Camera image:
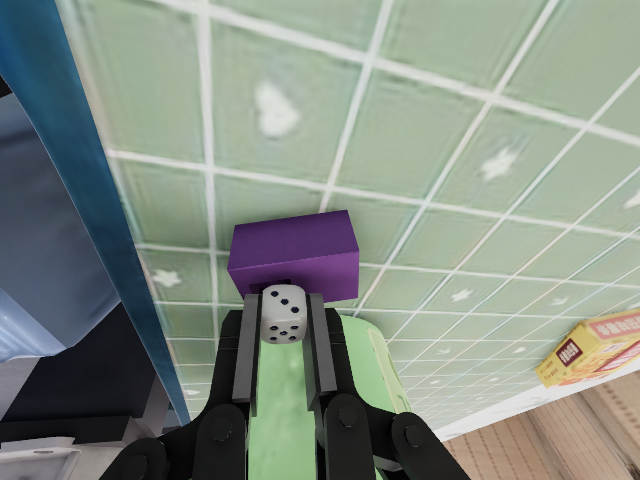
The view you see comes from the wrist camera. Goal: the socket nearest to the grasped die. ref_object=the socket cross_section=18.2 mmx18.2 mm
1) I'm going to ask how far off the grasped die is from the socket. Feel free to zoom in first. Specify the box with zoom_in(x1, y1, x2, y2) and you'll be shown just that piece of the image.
zoom_in(210, 220, 330, 340)
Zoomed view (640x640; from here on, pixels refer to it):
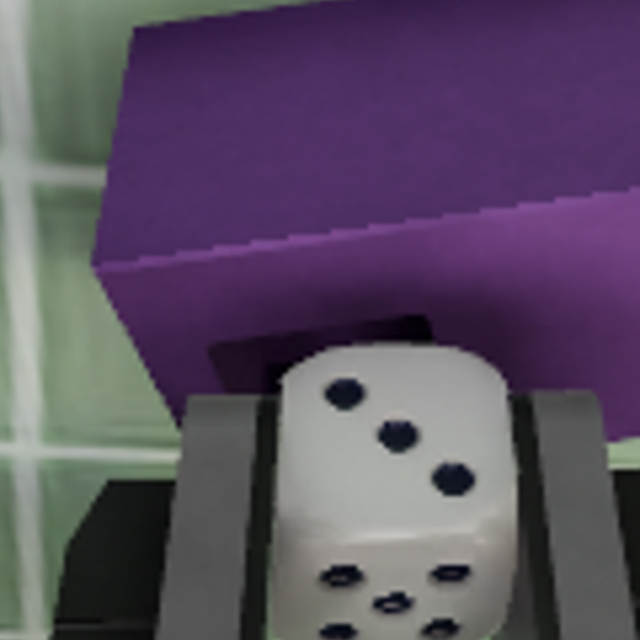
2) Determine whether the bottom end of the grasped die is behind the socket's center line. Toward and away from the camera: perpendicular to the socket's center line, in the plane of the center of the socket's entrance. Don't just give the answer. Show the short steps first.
Leading end at (388, 408), socket at (338, 391)
Gap along the axis ≈ 4.8 mm
Pushed straight in, it lands at (388, 359)
Its miss has a component of 30.3 px toward the viewer
Scale that way ≈ 6.92 px/mm
Offset = 30.3 / 6.92 = 4.4 mm
=> no
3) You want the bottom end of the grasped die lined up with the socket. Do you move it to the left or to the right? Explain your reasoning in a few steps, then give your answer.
Leading end at (388, 408), socket at (338, 391)
Gap along the axis ≈ 4.8 mm
Pushed straight in, it lands at (388, 359)
Its miss has a component of 49.3 px to the right
Scale that way ≈ 12.02 px/mm
Offset = 49.3 / 12.02 = 4.1 mm
=> left
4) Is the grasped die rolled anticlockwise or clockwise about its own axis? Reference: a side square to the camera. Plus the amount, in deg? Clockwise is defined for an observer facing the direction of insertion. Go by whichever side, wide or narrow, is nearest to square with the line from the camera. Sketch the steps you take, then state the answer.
Across its leading end, its midline runs from (278, 409) to (495, 408)
Square to the camera, that would run from (278, 415) to (496, 403)
So it's rolled about 4° clockwise
=> 4° clockwise
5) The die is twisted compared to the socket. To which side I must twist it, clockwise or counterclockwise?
Counterclockwise
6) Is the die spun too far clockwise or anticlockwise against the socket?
clockwise
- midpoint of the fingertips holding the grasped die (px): (389, 537)
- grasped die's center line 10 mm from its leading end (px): (391, 516)
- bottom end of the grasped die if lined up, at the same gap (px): (337, 440)
